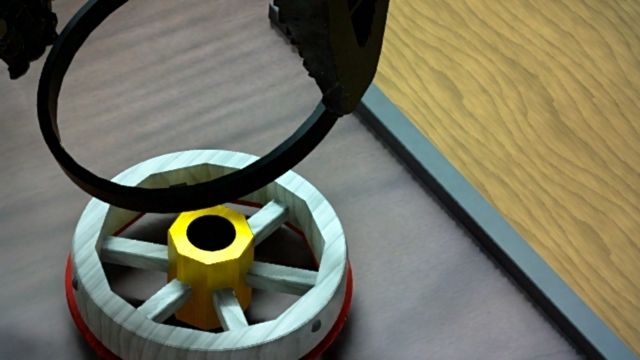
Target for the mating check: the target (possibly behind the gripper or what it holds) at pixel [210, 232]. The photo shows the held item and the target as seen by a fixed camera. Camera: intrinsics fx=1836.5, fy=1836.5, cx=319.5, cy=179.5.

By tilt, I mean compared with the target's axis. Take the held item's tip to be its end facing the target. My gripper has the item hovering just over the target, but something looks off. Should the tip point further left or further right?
Further left.
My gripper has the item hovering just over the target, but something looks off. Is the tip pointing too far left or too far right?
Too far right.
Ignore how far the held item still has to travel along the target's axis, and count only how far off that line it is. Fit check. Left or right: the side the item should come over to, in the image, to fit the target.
Right
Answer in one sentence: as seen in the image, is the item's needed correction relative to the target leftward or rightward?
Its needed correction is rightward.
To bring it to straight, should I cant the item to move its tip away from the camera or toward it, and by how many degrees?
Tip toward the camera, 7°
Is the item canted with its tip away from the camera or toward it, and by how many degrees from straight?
Tip away from the camera, 7°
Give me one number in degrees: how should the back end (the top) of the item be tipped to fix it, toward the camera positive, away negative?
-7°
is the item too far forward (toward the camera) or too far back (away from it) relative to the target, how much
too far back, 4 mm
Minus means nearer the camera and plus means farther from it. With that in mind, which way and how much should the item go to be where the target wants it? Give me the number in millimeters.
-4 mm
